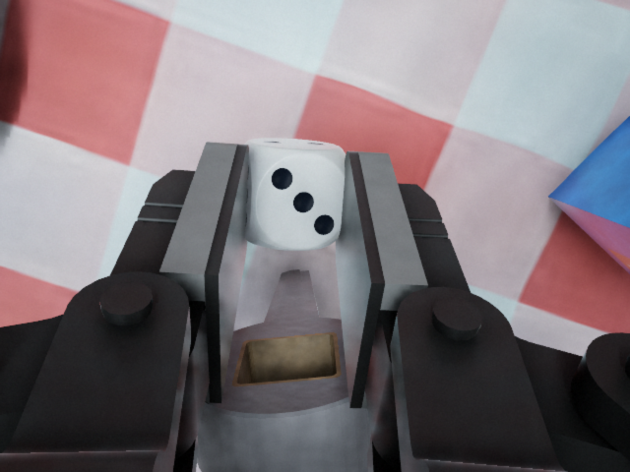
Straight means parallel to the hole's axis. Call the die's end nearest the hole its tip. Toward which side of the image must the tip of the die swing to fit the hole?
Right
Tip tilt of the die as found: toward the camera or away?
As found, the tip is tilted 2° away from the camera.
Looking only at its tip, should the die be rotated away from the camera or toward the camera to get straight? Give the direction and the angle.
Toward the camera, 2°
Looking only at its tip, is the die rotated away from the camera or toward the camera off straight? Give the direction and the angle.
Away from the camera, 2°
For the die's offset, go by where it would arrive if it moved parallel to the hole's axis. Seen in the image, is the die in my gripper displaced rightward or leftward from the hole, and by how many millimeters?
Rightward, 2.6 mm
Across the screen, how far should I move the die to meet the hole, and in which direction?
2.6 mm to the left
